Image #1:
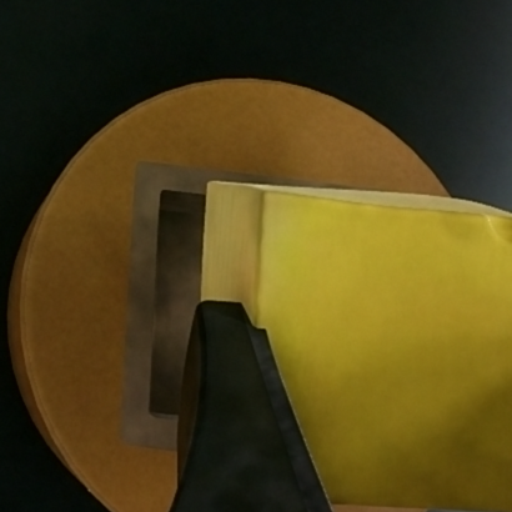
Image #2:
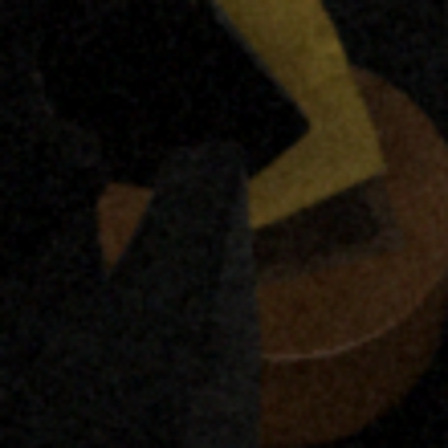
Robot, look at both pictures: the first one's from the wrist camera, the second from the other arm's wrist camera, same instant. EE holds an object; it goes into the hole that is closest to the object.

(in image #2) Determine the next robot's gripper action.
Swing the object's rear end 14.3° right, pivoting on its leading end. Move the object 1.2 mm left and 1.9 mm away from the camera. Then push it straight in.

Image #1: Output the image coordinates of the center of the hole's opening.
(261, 310)

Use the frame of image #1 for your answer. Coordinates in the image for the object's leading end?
(313, 302)

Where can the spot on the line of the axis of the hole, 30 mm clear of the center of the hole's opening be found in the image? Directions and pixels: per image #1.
(332, 301)

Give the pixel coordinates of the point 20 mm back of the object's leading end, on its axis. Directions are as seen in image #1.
(358, 331)

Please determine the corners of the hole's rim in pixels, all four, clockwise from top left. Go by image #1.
(158, 189), (366, 209), (369, 436), (148, 419)

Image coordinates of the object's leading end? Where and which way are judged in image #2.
(286, 146)

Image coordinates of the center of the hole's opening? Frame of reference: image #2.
(279, 188)

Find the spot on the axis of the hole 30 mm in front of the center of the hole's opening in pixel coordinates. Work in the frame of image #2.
(281, 101)

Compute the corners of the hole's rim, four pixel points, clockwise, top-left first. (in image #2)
(179, 144), (332, 107), (386, 234), (219, 279)

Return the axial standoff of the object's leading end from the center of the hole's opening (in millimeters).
17.5

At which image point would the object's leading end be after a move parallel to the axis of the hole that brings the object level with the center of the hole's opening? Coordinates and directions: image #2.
(285, 195)

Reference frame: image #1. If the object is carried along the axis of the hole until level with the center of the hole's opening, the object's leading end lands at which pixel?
(274, 307)

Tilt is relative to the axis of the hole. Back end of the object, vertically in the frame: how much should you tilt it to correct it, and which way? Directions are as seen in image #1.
12.4°, up

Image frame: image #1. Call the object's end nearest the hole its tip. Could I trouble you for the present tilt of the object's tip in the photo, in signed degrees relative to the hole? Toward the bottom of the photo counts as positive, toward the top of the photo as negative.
-12.4°

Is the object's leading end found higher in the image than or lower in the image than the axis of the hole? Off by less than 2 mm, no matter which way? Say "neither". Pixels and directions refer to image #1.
neither

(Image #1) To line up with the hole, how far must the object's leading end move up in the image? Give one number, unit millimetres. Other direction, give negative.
-0.1
